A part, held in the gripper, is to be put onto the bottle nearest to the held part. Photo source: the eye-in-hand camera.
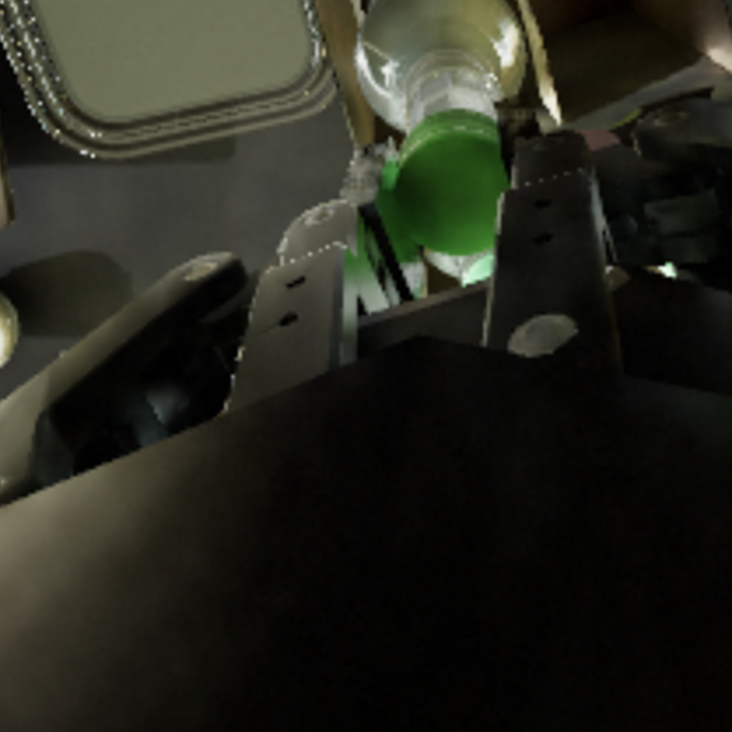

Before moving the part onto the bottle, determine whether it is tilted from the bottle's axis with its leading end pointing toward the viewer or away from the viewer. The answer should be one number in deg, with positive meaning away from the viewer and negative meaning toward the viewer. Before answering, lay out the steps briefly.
Leading end at (458, 165)
10 mm back along its center line: (459, 183)
If it were straight, that would be at (462, 182)
The difference has a component of 0.1 px away from the viewer
At about 4.7 px/mm, that's 0.1 / 4.7 = 0.0 mm
Its tail end leans asin(0.0 / 10) = 0° that way
Answer: 0
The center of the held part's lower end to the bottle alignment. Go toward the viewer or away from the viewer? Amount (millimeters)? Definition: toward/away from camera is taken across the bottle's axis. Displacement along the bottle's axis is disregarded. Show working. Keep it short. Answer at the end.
Leading end at (458, 165), bottle at (457, 129)
Gap along the axis ≈ 10.3 mm
Pushed straight on, it lands at (455, 148)
Its miss has a component of 18.3 px away from the viewer
Scale that way ≈ 4.3 px/mm
Offset = 18.3 / 4.3 = 4.3 mm
Answer: 4.3 mm toward
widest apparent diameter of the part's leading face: 120 px
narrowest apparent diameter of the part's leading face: 111 px
